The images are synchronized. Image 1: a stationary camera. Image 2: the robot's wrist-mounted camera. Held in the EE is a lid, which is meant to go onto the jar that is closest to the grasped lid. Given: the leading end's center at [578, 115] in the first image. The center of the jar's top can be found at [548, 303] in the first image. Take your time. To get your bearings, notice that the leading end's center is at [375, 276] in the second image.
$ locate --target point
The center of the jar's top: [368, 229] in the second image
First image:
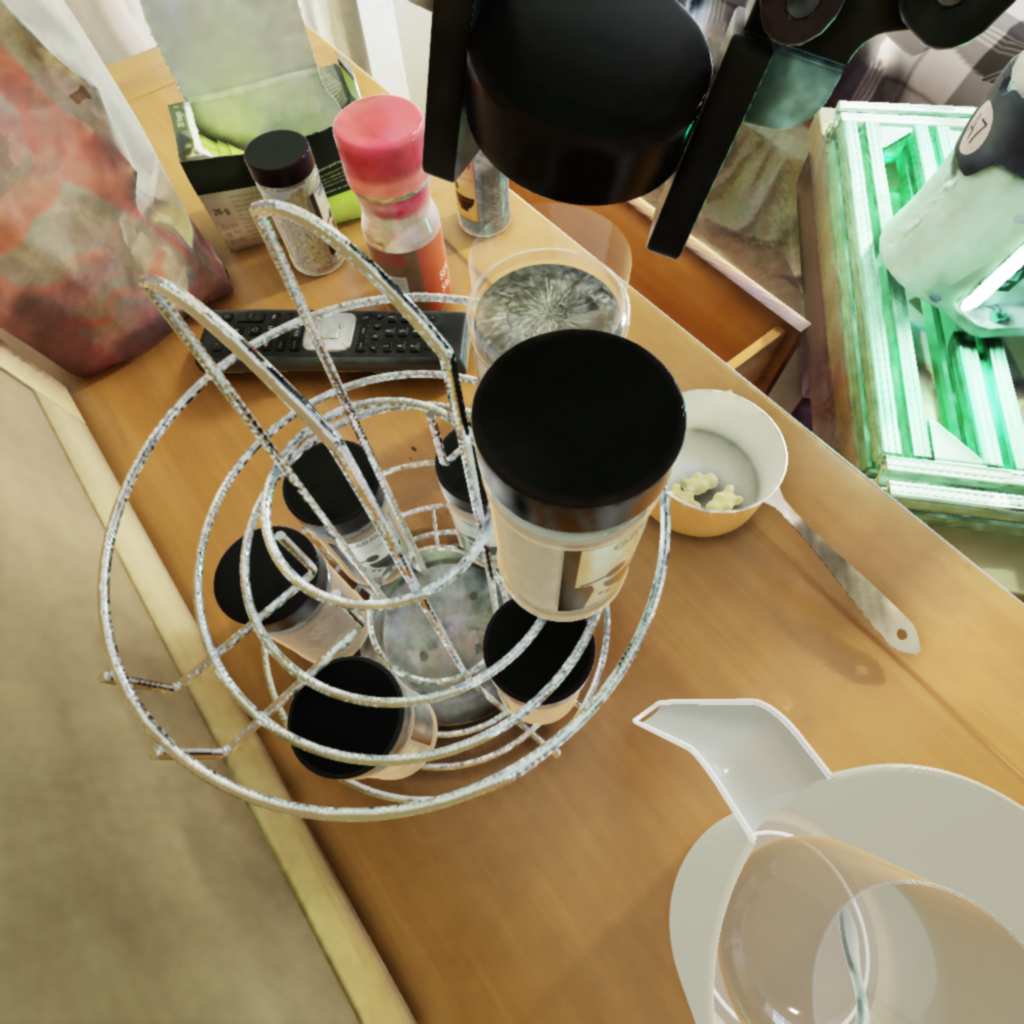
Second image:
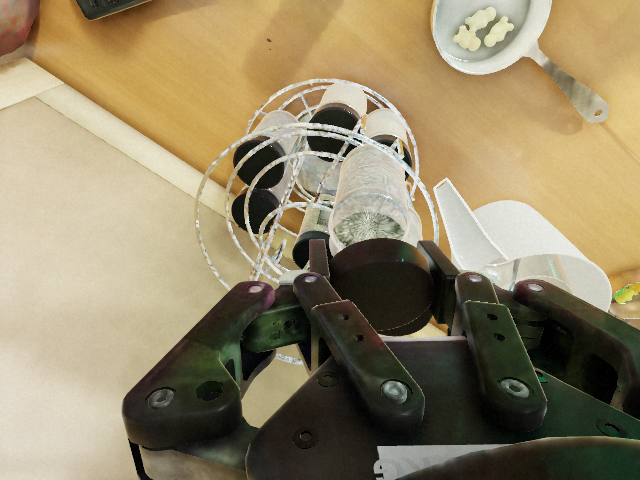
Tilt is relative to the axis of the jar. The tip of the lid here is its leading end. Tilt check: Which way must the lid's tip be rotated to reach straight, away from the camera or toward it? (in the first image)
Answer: The tip must be rotated 8° toward the camera.
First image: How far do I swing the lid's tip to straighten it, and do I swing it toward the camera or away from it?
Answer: 8°, toward the camera
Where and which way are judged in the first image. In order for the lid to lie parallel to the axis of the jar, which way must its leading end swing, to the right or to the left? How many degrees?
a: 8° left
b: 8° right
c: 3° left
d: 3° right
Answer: b
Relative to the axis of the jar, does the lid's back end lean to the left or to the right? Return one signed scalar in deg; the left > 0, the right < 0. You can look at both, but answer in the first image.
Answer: -8
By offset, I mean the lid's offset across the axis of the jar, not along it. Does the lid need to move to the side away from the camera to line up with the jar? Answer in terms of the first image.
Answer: No
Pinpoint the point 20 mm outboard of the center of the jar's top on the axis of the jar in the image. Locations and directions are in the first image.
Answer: [550, 238]
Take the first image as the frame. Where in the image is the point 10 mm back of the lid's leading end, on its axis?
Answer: [590, 63]
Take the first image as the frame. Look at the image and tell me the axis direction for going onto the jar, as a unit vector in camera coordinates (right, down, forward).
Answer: [0.04, 0.43, 0.90]
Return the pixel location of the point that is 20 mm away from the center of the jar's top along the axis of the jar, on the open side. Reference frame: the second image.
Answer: [367, 252]
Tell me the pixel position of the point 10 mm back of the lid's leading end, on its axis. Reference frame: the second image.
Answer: [378, 294]
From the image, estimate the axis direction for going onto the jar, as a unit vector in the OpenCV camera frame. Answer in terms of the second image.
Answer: [0.14, -0.57, 0.81]
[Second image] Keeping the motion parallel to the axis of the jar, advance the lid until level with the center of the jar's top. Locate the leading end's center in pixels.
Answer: [376, 221]
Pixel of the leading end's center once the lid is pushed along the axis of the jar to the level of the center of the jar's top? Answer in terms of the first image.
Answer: [567, 290]
